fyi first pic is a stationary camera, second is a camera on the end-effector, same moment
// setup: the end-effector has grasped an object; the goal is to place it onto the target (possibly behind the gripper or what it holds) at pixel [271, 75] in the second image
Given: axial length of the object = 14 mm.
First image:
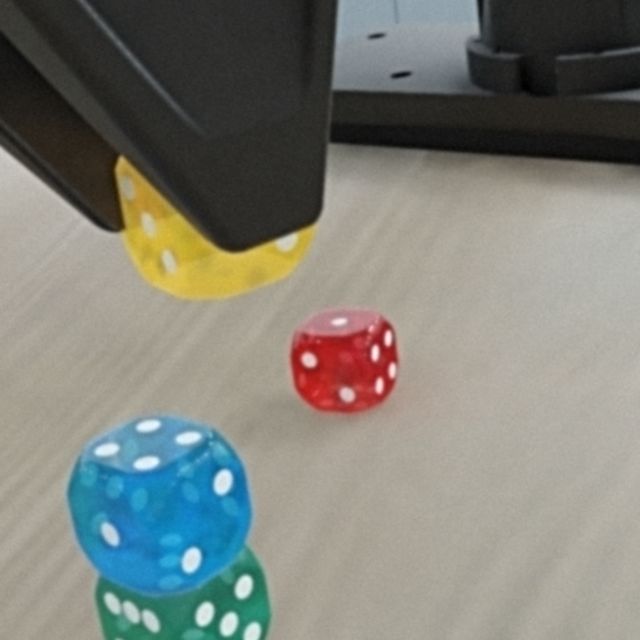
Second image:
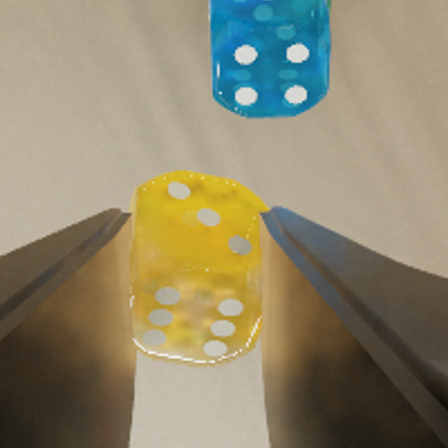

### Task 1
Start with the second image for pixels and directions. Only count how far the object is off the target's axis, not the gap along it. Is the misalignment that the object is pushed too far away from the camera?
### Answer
Yes
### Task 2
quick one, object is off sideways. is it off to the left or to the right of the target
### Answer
to the left
